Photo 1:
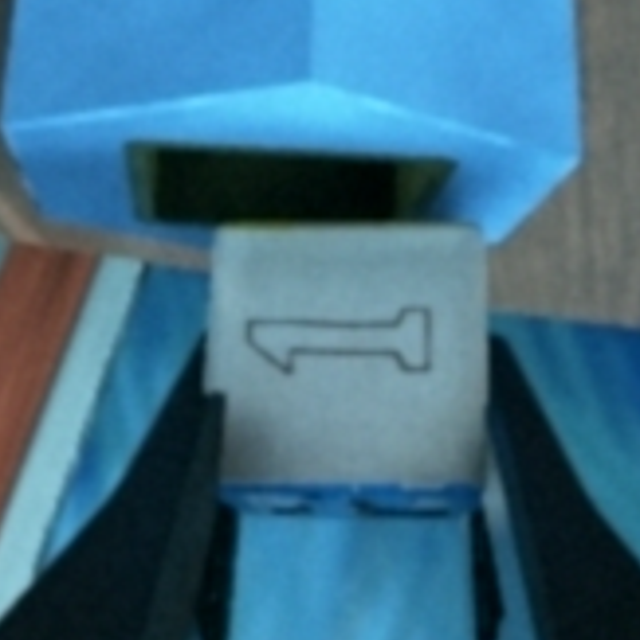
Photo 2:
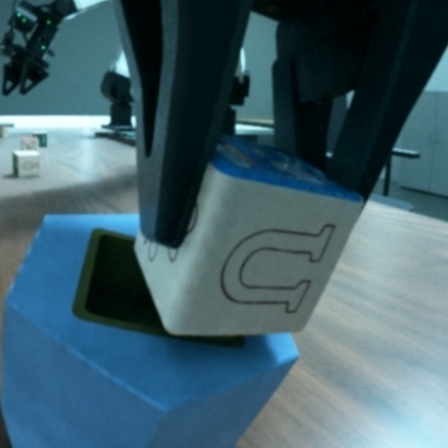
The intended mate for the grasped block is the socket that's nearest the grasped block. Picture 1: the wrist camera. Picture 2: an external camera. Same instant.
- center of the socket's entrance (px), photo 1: (282, 195)
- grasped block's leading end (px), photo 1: (358, 260)
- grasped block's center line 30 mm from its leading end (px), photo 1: (352, 504)
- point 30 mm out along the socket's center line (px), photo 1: (272, 449)
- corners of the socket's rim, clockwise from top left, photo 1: (144, 146), (438, 163), (392, 234), (153, 220)
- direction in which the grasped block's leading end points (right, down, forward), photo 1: [0.04, -0.90, 0.43]
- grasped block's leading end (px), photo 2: (214, 290)
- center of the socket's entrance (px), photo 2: (160, 282)
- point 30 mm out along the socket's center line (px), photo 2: (201, 164)
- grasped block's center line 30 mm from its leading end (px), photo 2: (262, 159)
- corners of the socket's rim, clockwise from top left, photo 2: (100, 232), (214, 259), (235, 340), (83, 312)
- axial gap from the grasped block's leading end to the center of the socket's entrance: 5.8 mm
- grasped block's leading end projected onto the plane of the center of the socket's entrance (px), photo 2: (205, 310)
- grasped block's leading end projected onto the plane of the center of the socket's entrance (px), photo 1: (359, 215)

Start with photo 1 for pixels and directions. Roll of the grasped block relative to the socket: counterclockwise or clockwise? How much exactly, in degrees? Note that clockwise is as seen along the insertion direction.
counterclockwise, 12°

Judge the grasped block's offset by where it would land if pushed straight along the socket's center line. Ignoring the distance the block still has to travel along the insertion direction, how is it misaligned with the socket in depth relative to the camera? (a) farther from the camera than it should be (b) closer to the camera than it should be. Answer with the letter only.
a

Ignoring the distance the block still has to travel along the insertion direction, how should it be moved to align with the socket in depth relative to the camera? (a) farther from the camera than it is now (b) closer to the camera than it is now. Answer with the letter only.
b

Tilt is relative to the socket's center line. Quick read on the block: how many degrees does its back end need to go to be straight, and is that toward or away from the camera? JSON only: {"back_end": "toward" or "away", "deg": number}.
{"back_end": "away", "deg": 4}

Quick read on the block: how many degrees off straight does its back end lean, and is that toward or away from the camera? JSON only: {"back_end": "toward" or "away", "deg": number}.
{"back_end": "toward", "deg": 4}

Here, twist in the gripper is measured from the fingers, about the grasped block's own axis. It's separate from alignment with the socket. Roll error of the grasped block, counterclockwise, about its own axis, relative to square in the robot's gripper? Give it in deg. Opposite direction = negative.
5

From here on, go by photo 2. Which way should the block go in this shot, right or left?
It should go left.

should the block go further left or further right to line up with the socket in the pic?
further left
